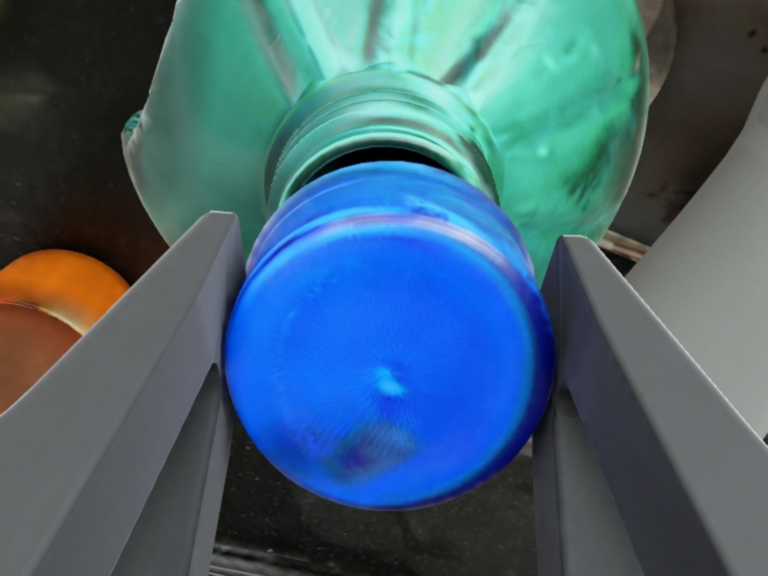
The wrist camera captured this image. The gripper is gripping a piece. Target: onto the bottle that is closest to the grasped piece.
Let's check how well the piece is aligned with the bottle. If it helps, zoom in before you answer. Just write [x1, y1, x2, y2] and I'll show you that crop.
[140, 80, 580, 520]
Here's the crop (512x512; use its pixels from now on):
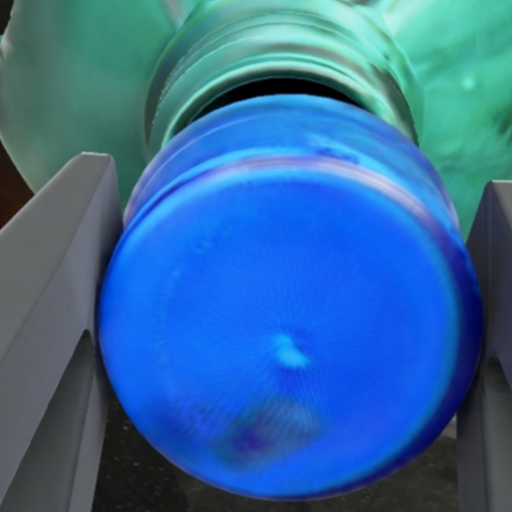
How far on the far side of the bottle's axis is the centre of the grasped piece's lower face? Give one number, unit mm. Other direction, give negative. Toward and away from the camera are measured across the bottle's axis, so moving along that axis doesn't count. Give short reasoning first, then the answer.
Leading end at (290, 260), bottle at (283, 189)
Gap along the axis ≈ 5.5 mm
Pushed straight on, it lands at (289, 236)
Its miss has a component of 47.0 px to the far side
Scale that way ≈ 8.4 px/mm
Offset = 47.0 / 8.4 = 5.6 mm
So: 5.6
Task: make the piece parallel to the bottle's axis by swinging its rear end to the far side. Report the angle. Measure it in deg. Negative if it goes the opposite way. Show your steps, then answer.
If it were straight, the piece would be seen about 28° from end-on
It's seen about 19° from end-on
Its rear end leans 28 - 19 = 9° to the near side, so its leading end points to the far side
So: 9
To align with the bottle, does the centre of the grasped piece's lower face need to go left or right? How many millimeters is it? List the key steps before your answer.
Leading end at (290, 260), bottle at (283, 189)
Gap along the axis ≈ 5.5 mm
Pushed straight on, it lands at (289, 236)
Its miss has a component of 5.8 px right
Scale that way ≈ 9.27 px/mm
Offset = 5.8 / 9.27 = 0.6 mm
So: 0.6 mm left
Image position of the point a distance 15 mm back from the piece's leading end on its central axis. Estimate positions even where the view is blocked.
(290, 316)
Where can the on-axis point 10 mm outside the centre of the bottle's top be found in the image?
(283, 231)
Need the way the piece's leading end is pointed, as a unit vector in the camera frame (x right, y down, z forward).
[0.00, -0.31, 0.95]
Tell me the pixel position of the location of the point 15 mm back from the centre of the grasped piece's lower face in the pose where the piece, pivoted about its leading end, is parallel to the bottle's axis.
(291, 340)
